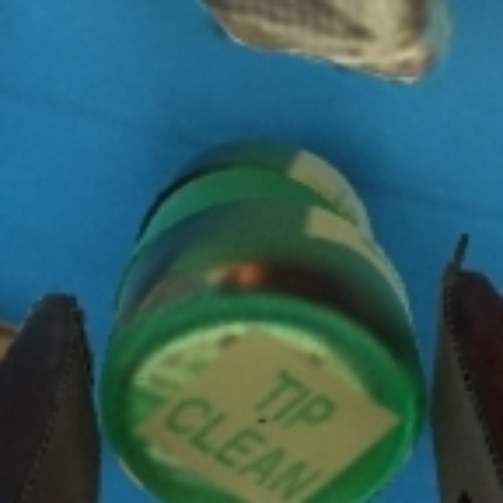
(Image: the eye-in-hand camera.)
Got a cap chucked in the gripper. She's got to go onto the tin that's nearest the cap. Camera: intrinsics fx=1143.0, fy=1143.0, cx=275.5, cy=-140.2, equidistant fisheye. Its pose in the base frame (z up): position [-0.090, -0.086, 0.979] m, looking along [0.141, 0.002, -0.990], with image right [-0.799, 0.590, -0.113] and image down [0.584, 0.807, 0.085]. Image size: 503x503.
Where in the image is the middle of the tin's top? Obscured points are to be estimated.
[233, 324]
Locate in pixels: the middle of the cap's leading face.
[263, 330]
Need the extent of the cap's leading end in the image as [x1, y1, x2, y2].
[118, 199, 409, 446]
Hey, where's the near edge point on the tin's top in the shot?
[264, 218]
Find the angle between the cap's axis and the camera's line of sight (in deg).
29
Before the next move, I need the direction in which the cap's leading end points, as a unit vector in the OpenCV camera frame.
[0.00, -0.10, 1.00]
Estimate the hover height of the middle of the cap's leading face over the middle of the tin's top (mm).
4.9
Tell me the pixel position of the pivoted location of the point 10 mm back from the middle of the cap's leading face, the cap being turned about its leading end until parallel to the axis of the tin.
[250, 379]
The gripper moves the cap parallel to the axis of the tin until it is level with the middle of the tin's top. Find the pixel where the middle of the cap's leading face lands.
[269, 308]
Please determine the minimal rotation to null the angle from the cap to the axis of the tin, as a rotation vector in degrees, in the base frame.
[5, 5, 0]
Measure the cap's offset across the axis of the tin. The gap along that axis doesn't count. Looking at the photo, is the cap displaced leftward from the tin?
No
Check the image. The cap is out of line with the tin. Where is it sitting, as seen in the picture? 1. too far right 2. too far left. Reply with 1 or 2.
1
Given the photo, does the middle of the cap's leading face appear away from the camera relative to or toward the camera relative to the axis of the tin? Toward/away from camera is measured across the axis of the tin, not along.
toward
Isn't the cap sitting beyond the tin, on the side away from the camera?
No
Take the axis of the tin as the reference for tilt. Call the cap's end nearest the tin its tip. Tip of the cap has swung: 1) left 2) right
1
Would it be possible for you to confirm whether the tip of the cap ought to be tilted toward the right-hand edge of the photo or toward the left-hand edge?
It ought to be tilted toward the right-hand edge.
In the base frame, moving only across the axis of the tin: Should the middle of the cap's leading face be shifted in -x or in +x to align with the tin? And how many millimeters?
4.3 mm +x
